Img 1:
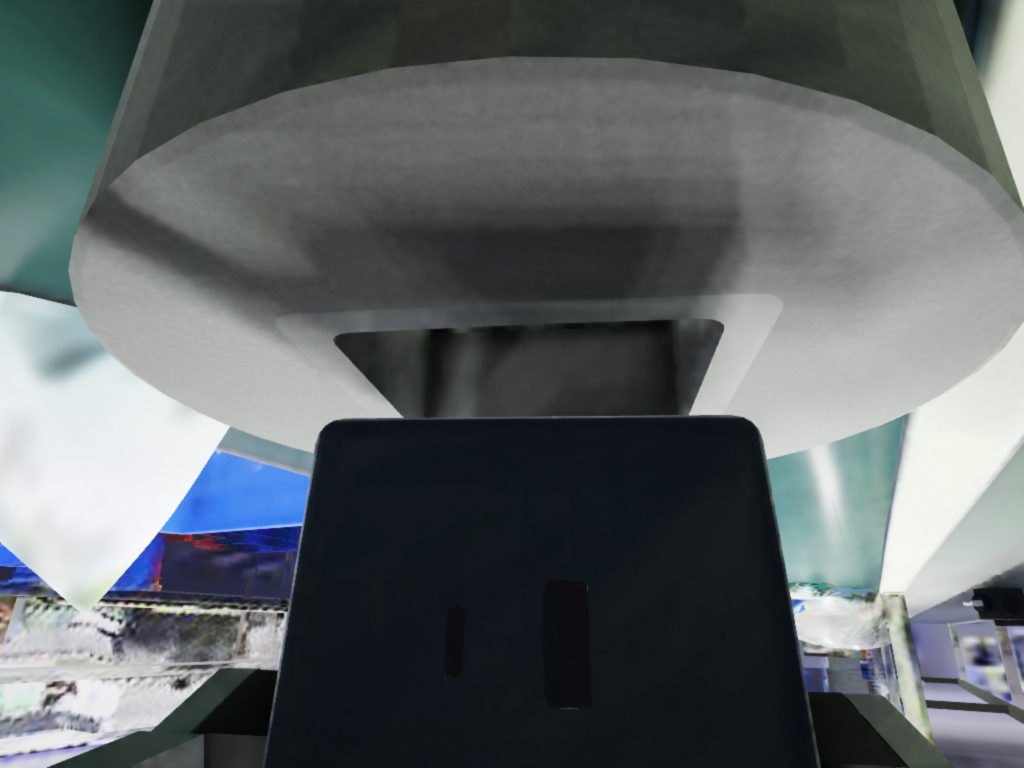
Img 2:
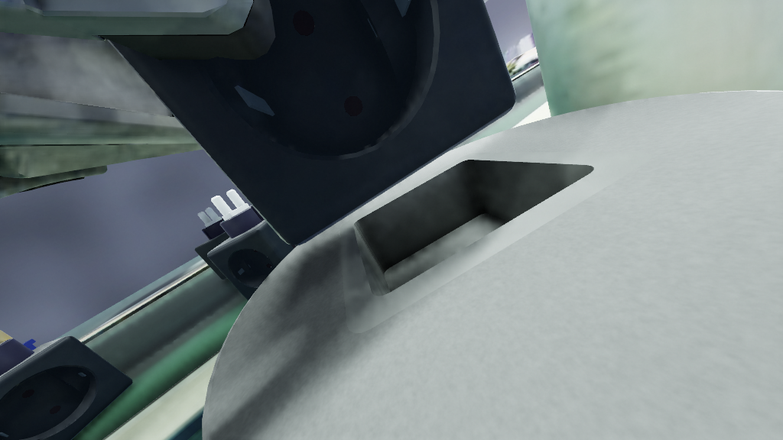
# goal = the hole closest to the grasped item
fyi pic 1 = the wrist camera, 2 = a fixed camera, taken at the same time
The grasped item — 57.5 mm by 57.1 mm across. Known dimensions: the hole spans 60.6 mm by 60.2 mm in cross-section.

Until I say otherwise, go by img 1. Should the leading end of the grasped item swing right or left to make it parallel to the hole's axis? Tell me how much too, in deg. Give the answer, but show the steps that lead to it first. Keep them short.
Leading end at (538,473)
30 mm back along its center line: (539,670)
If it were straight, that would be at (536,670)
The difference has a component of 2.4 px right
At about 6.76 px/mm, that's 2.4 / 6.76 = 0.4 mm
Its back end leans asin(0.4 / 30) = 1° that way, so its leading end points left
Answer: 1° right
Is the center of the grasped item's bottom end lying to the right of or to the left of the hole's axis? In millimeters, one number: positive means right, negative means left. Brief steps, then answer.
Leading end at (538,473), hole at (537,396)
Gap along the axis ≈ 17.4 mm
Pushed straight in, it lands at (539,377)
Its miss has a component of 1.5 px right
Scale that way ≈ 5.4 px/mm
Offset = 1.5 / 5.4 = 0.3 mm
Answer: 0.3
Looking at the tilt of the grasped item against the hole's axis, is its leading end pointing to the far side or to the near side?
far side
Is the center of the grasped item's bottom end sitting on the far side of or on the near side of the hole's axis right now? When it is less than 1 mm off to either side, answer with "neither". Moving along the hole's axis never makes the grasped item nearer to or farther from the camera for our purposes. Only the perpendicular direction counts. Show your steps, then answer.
Img 1: leading end at (538,473), hole at (537,396)
Img 2: leading end at (388,171), hole at (436,203)
Let g be the gap along the axis, d the offset away from img 1's camera, and s the offset to the right in img 1
s ≈ 0.3 mm
In img 1 it looks 12.9 mm out along the axis: 0.94 g + 0.35 d = 12.9
In img 2 it looks -9.5 mm across the axis (right is positive): 0.98 d - 0.19 s = -9.5
Solving: g = 17.3 mm, d = -9.6 mm
Answer: near side
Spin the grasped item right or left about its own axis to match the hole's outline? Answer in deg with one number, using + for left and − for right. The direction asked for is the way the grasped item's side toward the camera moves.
4
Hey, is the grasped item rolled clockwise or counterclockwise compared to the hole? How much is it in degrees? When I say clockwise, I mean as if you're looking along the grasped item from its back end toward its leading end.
4° clockwise
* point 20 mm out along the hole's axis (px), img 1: (536,499)
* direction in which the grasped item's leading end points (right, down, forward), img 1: [0.01, -0.90, 0.44]
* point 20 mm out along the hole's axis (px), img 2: (412,149)
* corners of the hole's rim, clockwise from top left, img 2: (352,223), (465,159), (603,165), (372,302)
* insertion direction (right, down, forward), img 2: [0.44, 0.83, 0.34]
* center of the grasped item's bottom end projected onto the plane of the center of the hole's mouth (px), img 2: (411,216)
